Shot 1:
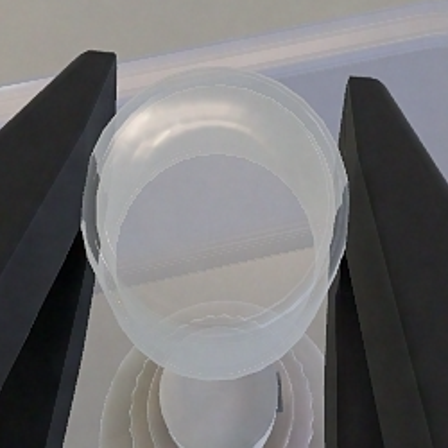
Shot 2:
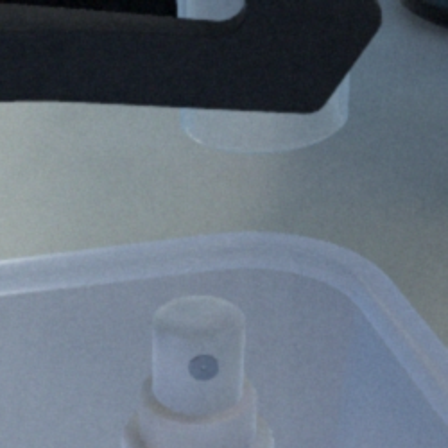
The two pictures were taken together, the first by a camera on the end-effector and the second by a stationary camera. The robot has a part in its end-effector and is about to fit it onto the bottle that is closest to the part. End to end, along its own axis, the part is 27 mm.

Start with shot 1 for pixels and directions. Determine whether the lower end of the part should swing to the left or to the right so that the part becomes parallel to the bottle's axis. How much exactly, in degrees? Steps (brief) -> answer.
Lower end at [215, 257]
20 mm back along its center line: [215, 213]
If it were straight, that would be at [211, 203]
The difference has a component of 4.9 px to the right
At about 12.06 px/mm, that's 4.9 / 12.06 = 0.4 mm
Its back end leans asin(0.4 / 20) = 1° that way, so its lower end points to the left
=> right, 1°
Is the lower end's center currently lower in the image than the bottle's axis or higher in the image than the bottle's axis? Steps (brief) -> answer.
Lower end at [215, 257], bottle at [218, 390]
Gap along the axis ≈ 30.6 mm
Pushed straight on, it lands at [220, 315]
Its miss has a component of 74.8 px toward the top of the picture
Scale that way ≈ 9.52 px/mm
Offset = 74.8 / 9.52 = 7.9 mm
=> higher
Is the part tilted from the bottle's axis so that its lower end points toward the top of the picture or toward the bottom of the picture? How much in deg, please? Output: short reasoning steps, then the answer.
Lower end at [215, 257]
20 mm back along its center line: [215, 213]
If it were straight, that would be at [211, 203]
The difference has a component of 9.8 px toward the bottom of the picture
At about 12.44 px/mm, that's 9.8 / 12.44 = 0.8 mm
Its back end leans asin(0.8 / 20) = 2° that way, so its lower end points toward the top of the picture
=> up, 2°
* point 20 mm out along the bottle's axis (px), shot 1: [215, 363]
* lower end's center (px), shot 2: [262, 121]
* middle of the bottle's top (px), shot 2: [199, 315]
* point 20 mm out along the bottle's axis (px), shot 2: [201, 194]
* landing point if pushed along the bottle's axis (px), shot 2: [253, 314]
